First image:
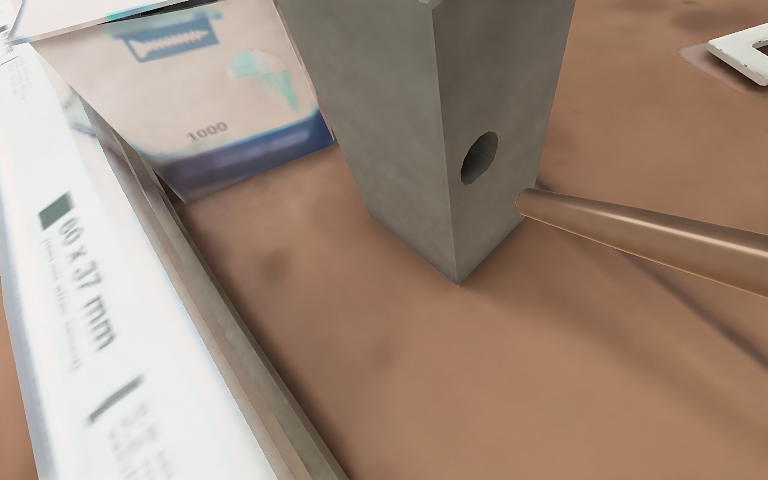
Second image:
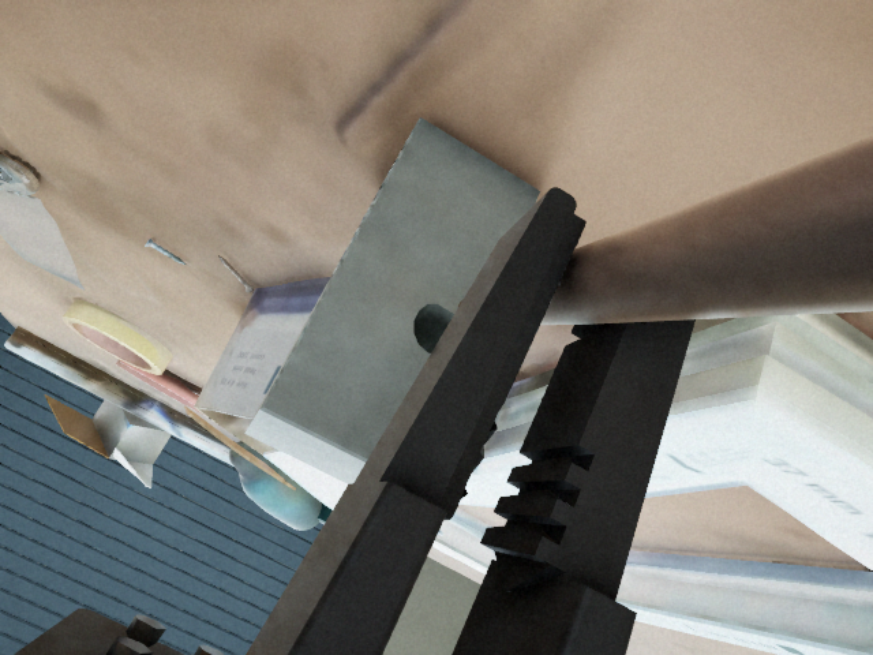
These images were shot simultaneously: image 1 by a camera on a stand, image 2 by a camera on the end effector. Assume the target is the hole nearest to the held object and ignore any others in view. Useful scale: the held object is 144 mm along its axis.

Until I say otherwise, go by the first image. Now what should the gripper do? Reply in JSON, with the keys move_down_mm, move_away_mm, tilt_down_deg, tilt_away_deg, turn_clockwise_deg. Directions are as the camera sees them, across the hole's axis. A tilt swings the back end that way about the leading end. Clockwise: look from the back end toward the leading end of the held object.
{"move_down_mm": -3.5, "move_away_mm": -0.9, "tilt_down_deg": 13, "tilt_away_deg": 13, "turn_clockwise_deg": 0}
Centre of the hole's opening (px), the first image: (480, 158)
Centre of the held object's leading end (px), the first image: (519, 199)
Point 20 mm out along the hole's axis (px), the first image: (561, 202)
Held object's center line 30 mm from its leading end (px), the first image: (698, 247)
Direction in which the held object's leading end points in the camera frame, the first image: [-0.60, -0.32, 0.73]
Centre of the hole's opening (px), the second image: (437, 329)
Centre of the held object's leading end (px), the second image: (468, 310)
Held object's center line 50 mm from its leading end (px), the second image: (530, 296)
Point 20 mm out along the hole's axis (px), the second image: (467, 305)
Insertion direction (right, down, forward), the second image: [-0.33, 0.26, 0.91]
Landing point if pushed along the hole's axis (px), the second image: (449, 324)
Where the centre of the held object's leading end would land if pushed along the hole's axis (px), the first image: (473, 173)
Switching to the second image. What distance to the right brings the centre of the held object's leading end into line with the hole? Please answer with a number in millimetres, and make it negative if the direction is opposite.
-3.3
